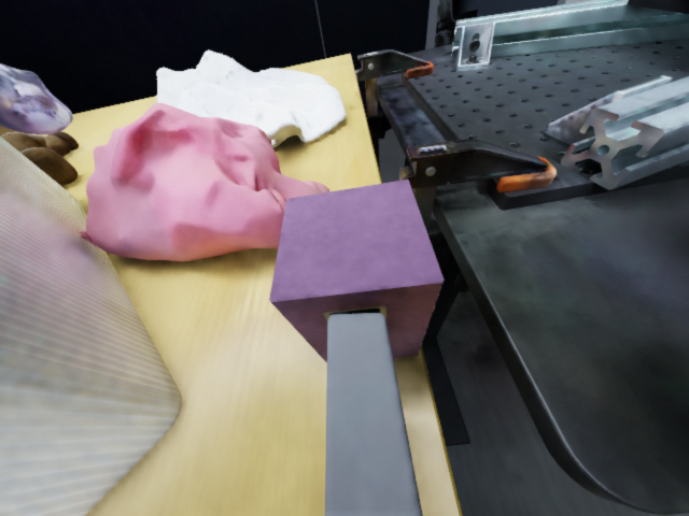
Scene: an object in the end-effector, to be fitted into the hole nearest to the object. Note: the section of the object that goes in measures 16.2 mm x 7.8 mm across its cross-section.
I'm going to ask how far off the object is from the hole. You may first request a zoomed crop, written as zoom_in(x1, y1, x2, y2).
zoom_in(170, 196, 490, 516)
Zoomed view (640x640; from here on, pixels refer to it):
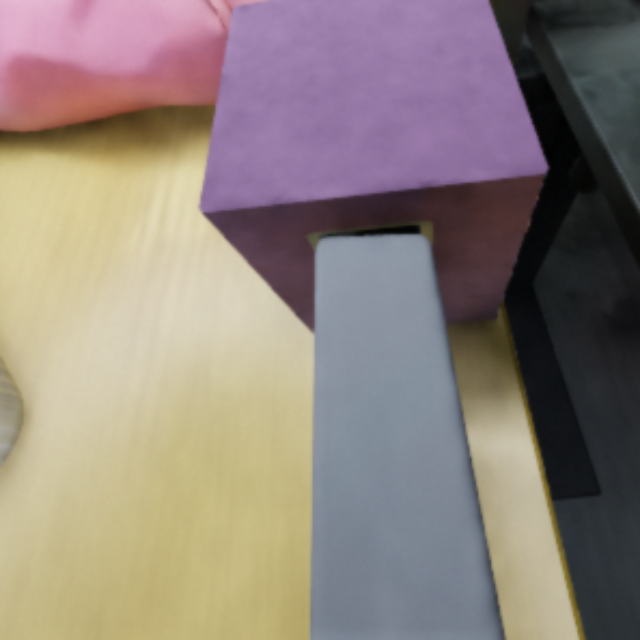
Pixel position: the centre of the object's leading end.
(371, 245)
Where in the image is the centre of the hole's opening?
(371, 240)
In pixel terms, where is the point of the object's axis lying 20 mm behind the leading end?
(383, 395)
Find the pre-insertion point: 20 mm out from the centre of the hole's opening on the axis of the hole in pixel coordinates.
(381, 367)
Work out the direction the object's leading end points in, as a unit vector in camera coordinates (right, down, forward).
[-0.03, -0.68, 0.73]
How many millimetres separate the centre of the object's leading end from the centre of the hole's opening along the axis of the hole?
5.6 mm
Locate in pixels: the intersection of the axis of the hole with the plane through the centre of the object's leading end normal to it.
(374, 271)
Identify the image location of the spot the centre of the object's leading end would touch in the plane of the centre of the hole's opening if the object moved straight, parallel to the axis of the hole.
(369, 210)
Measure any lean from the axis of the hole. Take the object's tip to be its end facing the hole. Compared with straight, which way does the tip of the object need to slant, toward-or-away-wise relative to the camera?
Toward the camera
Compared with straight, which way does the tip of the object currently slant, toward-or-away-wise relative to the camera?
Away from the camera
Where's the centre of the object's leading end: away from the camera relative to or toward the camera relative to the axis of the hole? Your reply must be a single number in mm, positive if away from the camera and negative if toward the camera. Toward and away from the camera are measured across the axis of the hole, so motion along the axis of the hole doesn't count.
-11.2
